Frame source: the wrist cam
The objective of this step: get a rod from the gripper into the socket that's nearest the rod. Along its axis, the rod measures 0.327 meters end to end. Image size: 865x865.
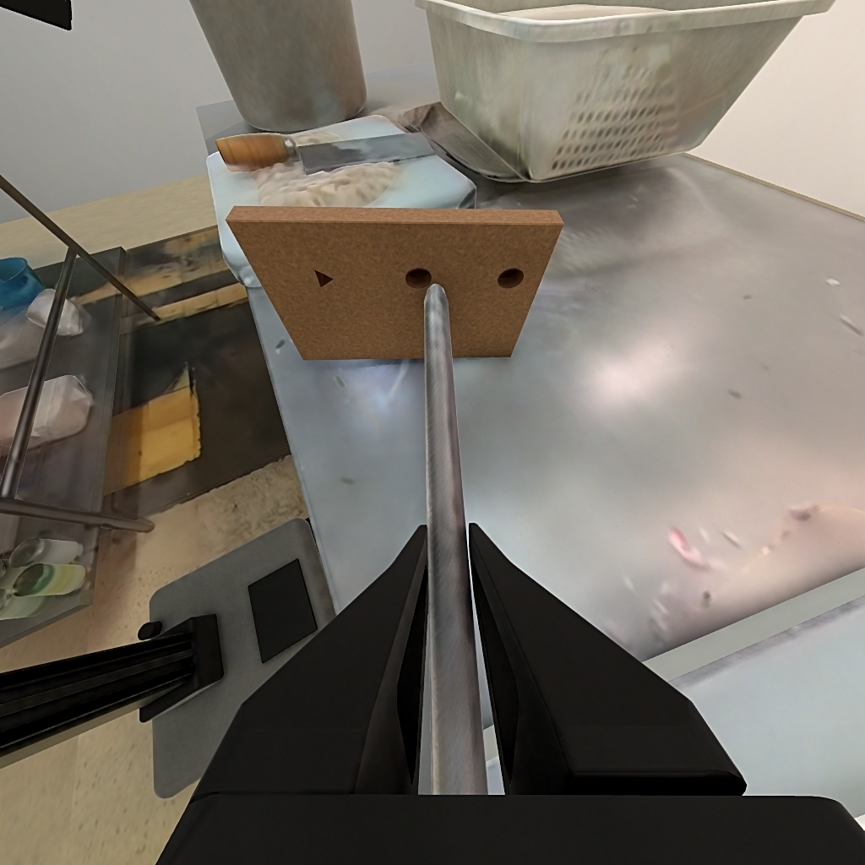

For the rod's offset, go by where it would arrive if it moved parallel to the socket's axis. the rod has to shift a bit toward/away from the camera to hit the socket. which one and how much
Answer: away, 4.9 mm
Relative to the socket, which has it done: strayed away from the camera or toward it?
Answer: toward
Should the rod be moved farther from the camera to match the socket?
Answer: Yes
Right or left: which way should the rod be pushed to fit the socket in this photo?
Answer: It should be pushed to the left.
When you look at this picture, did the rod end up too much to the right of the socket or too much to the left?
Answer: right
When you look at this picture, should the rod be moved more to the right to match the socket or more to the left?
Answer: left
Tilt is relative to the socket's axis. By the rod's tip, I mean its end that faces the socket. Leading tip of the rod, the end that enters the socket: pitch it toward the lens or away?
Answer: Away
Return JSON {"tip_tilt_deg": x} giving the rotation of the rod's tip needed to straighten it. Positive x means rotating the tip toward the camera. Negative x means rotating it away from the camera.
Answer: {"tip_tilt_deg": -4}
